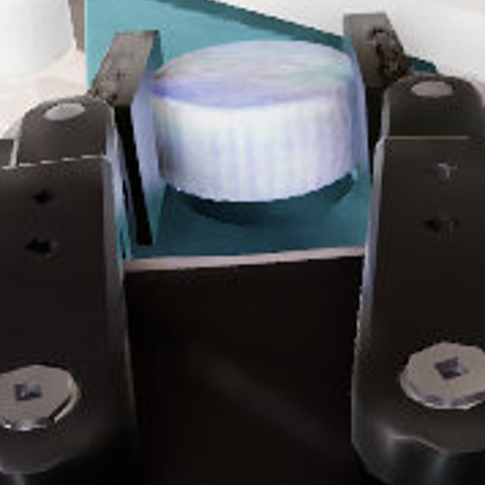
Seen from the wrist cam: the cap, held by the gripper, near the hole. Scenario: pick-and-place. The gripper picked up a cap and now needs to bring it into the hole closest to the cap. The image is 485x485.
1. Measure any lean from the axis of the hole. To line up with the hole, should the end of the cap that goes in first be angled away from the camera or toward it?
away
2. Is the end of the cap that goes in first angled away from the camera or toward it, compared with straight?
toward
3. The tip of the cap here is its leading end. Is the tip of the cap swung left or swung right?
It's swung right.
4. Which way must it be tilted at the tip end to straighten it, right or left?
left
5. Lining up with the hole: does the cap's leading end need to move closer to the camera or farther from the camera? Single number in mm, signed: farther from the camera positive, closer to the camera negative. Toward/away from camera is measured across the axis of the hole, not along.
10.3
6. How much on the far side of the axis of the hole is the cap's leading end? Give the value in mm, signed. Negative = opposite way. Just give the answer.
-10.3
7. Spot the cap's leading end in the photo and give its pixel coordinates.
(259, 153)
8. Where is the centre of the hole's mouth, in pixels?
(261, 157)
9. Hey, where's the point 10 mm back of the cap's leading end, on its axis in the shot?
(254, 95)
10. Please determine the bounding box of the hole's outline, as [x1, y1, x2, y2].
[162, 98, 359, 226]
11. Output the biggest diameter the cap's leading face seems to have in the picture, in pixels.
207
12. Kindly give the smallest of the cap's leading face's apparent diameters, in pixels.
88
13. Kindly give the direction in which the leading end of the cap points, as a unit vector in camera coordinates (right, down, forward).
[0.06, 0.94, 0.33]
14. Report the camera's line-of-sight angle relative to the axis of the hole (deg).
50
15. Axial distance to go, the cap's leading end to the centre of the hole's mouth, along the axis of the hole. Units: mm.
9.4 mm
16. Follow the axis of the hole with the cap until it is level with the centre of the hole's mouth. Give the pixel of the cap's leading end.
(260, 197)
